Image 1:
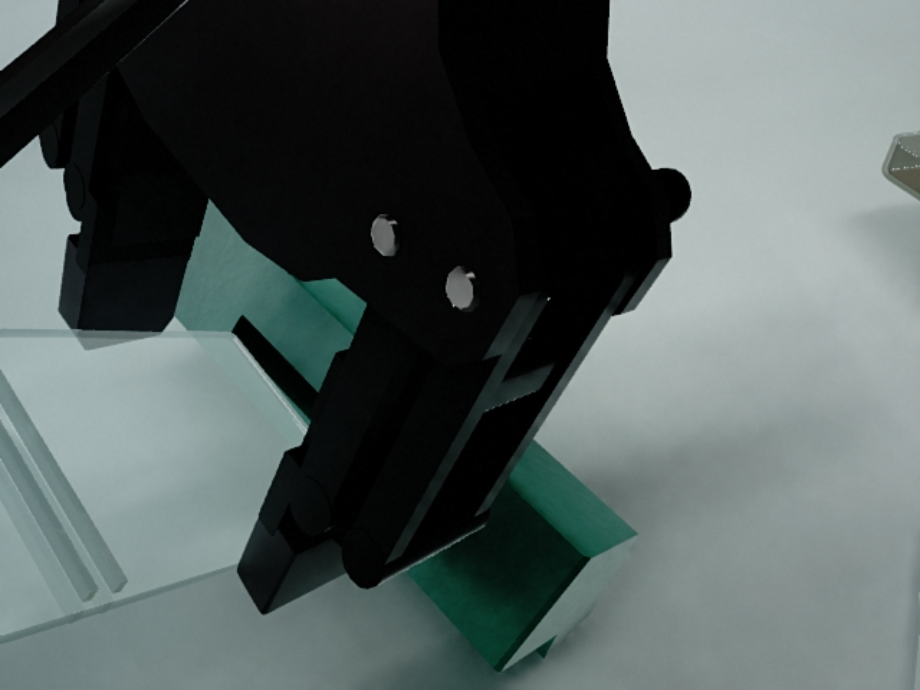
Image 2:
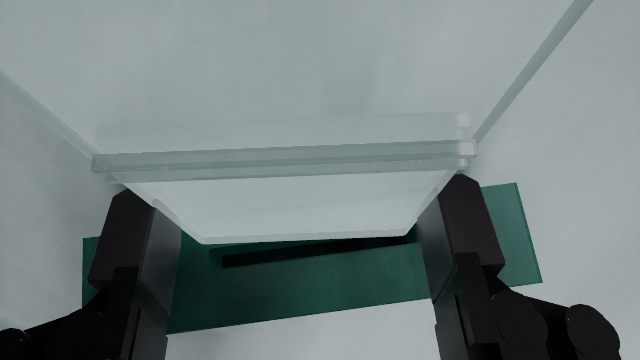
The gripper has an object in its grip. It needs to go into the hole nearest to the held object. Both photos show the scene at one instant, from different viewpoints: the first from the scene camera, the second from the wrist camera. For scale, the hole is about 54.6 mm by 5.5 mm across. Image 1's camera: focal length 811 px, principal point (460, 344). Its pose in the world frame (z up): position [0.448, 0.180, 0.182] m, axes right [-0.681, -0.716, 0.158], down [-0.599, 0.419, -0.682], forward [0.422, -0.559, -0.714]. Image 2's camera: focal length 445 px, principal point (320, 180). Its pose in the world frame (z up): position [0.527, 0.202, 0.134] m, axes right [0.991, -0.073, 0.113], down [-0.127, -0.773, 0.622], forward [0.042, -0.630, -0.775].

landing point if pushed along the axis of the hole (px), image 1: (317, 422)
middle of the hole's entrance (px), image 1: (313, 405)
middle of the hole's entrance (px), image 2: (314, 245)
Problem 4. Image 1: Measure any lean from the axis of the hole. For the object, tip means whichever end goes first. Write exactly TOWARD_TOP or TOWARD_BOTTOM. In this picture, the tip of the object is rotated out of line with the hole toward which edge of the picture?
TOWARD_TOP
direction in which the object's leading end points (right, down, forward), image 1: [0.53, 0.00, 0.85]
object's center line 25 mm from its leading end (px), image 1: (196, 435)
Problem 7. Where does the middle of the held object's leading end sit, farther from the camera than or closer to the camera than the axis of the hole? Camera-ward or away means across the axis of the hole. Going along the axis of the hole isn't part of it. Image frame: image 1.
closer
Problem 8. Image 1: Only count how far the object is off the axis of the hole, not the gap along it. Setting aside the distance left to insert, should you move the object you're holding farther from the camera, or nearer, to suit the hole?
Farther
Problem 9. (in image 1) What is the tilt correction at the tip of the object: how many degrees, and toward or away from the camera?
2° away from the camera
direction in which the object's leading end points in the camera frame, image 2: [0.01, 0.33, 0.94]
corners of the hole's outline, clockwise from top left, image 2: (208, 248), (416, 221), (420, 242), (209, 270)
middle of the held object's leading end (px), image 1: (301, 422)
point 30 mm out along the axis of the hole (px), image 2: (314, 224)
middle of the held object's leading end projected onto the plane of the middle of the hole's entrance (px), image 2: (303, 239)
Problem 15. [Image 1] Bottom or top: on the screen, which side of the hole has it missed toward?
bottom
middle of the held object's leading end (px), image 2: (303, 236)
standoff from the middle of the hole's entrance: 0.0046 m
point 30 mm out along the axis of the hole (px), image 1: (195, 409)
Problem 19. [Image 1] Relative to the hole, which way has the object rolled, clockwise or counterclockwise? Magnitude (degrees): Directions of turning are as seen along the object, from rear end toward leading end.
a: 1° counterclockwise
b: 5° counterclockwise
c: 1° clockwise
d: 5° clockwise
d
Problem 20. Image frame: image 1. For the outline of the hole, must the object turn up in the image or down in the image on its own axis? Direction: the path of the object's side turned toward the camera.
up
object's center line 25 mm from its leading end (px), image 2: (297, 209)
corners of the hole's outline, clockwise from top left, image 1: (241, 313), (411, 489), (395, 511), (229, 334)
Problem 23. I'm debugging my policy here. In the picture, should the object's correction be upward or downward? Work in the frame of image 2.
Downward
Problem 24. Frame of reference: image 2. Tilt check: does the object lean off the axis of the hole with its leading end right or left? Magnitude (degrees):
1° right
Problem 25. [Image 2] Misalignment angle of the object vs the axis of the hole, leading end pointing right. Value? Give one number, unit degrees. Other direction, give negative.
1
